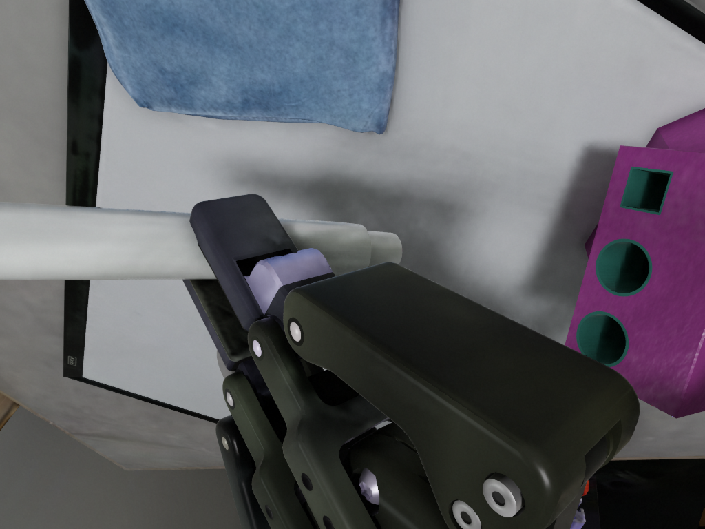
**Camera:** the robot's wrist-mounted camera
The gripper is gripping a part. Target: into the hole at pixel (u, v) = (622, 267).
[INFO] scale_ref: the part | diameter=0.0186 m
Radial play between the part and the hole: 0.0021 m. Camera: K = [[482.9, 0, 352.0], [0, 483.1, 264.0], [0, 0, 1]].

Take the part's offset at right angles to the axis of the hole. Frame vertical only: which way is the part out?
Toward the top
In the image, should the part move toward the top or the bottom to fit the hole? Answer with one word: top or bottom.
bottom
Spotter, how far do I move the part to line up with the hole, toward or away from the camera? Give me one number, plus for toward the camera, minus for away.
+14 mm
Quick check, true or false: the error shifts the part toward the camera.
False
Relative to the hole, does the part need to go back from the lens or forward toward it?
Forward toward the lens, 14 mm.
